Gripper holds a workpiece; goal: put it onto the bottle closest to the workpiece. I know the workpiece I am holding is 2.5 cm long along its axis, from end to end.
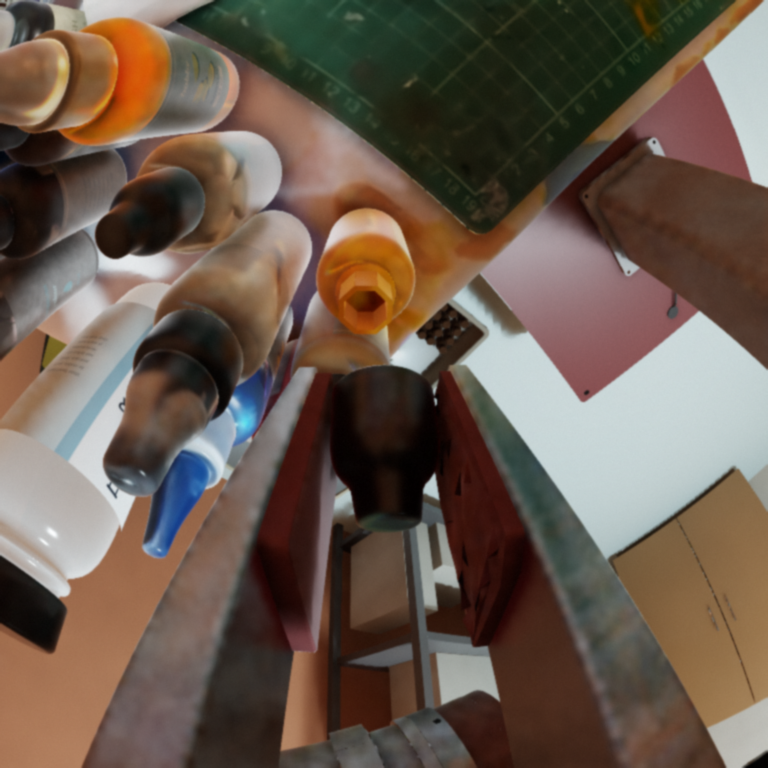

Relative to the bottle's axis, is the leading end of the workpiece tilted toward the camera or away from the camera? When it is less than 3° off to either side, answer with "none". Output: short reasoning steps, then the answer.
If it were straight, the workpiece would be seen about 38° from end-on
It's seen about 54° from end-on
Its back end leans 54 - 38 = 16° away from the camera, so its leading end points toward the camera
Answer: Toward

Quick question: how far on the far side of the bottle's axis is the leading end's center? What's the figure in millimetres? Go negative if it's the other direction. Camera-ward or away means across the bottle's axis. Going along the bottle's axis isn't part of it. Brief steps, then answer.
Leading end at (382, 397), bottle at (365, 310)
Gap along the axis ≈ 34.5 mm
Pushed straight on, it lands at (377, 315)
Its miss has a component of 4.9 px away from the camera
Scale that way ≈ 3.42 px/mm
Offset = 4.9 / 3.42 = 1.4 mm
Answer: +1.4

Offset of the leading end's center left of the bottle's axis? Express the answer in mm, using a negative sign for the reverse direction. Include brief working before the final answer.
Leading end at (382, 397), bottle at (365, 310)
Gap along the axis ≈ 34.5 mm
Pushed straight on, it lands at (377, 315)
Its miss has a component of 12.3 px right
Scale that way ≈ 3.83 px/mm
Offset = 12.3 / 3.83 = 3.2 mm
Answer: -3.2

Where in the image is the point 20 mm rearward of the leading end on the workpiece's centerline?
(386, 496)

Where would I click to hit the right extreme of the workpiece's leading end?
(433, 395)

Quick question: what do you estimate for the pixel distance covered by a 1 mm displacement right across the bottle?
3.8

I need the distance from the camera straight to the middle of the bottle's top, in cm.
10.2 cm

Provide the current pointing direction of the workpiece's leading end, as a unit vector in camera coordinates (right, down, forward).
[-0.03, -0.79, 0.62]

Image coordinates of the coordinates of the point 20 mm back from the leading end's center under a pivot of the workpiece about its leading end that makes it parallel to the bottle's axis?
(387, 479)
